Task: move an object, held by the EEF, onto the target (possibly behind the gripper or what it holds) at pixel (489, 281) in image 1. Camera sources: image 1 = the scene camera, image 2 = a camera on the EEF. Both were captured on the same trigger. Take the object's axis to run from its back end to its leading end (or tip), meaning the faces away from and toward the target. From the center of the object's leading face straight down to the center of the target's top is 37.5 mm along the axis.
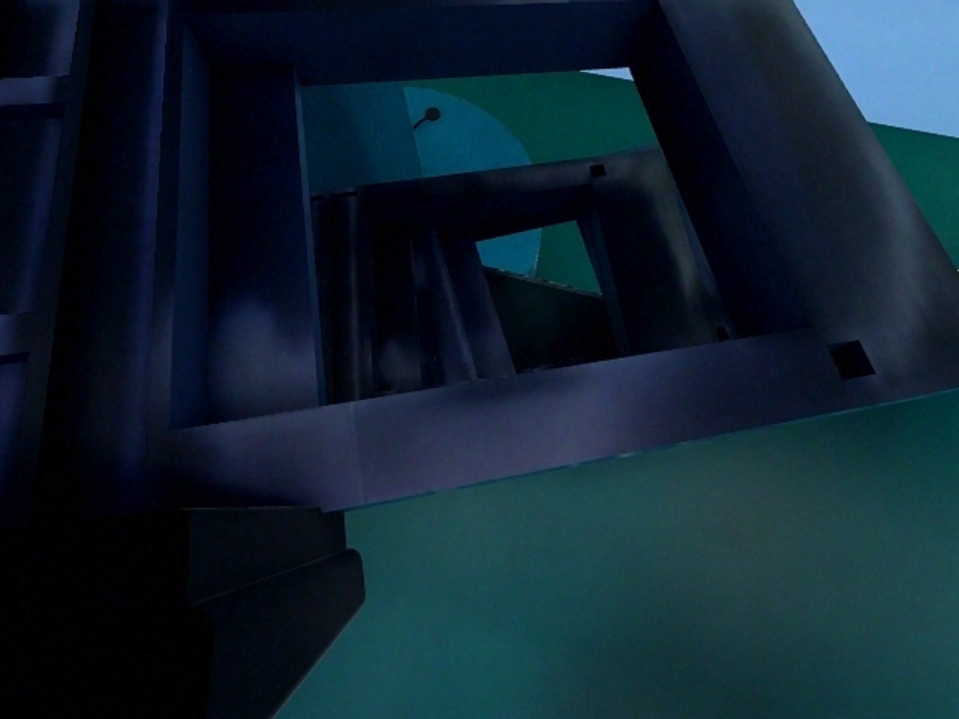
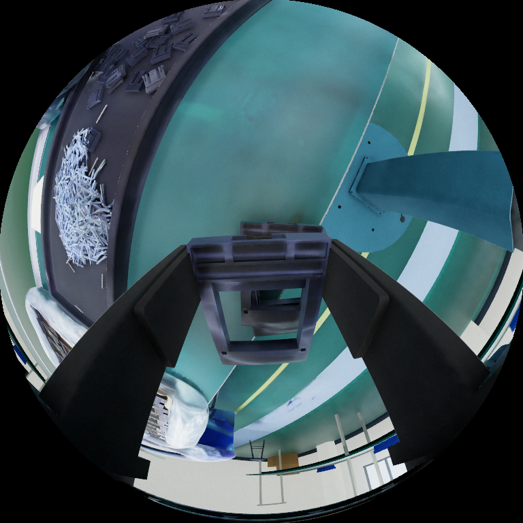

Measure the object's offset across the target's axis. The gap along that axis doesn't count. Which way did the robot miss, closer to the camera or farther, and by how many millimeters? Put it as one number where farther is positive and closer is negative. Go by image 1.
-12.2 mm
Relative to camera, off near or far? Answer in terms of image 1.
Near
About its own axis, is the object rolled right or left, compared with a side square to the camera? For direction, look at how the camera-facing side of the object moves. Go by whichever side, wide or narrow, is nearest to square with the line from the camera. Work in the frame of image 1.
Right
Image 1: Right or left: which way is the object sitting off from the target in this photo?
left
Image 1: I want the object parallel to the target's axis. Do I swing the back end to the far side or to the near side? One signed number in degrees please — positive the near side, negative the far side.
+1
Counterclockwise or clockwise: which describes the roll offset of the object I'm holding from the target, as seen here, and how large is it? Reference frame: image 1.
Counterclockwise, 4°.
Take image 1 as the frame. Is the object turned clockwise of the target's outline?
No.
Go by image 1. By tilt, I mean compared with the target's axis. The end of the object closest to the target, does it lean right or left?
It leans left.
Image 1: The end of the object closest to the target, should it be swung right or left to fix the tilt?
It should be swung right.
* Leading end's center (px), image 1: (468, 217)
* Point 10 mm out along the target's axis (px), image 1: (488, 253)
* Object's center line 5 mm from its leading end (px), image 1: (472, 182)
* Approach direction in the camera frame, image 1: [0.04, 0.30, 0.95]
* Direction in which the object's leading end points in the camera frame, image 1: [-0.09, 0.33, 0.94]
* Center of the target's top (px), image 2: (278, 282)
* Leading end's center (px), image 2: (262, 311)
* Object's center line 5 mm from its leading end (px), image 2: (262, 318)
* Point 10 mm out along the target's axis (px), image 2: (280, 289)
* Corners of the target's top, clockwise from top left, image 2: (239, 222), (323, 226), (306, 326), (241, 326)
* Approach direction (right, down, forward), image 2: [-0.01, -0.36, 0.93]
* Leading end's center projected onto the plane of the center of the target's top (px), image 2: (261, 278)
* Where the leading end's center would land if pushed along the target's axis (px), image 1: (481, 340)
